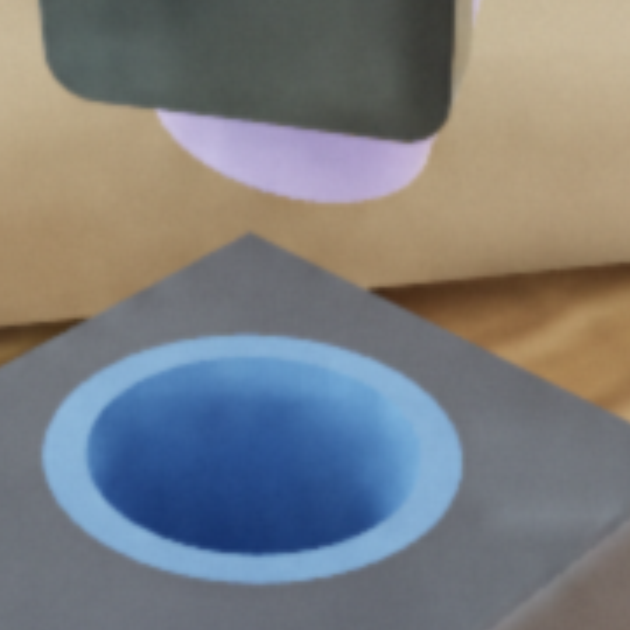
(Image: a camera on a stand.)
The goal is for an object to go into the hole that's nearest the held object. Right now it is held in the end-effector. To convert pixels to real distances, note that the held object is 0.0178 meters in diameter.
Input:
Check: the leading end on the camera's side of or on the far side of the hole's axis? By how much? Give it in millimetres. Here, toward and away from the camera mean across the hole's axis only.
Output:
camera's side, 0.4 mm
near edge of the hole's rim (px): (253, 555)
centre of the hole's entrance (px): (255, 450)
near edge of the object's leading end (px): (289, 202)
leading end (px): (291, 122)

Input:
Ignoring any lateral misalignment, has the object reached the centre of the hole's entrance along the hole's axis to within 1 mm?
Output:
no

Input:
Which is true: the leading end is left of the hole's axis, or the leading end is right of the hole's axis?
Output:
right

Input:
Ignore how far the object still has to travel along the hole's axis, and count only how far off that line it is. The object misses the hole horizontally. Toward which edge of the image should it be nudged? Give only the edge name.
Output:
left
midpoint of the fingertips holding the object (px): (302, 3)
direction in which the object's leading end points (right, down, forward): [-0.29, 0.68, 0.68]

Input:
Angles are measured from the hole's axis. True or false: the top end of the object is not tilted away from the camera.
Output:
True

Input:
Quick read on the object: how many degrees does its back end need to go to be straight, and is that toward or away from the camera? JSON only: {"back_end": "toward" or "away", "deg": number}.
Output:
{"back_end": "away", "deg": 3}
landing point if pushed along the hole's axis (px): (285, 454)
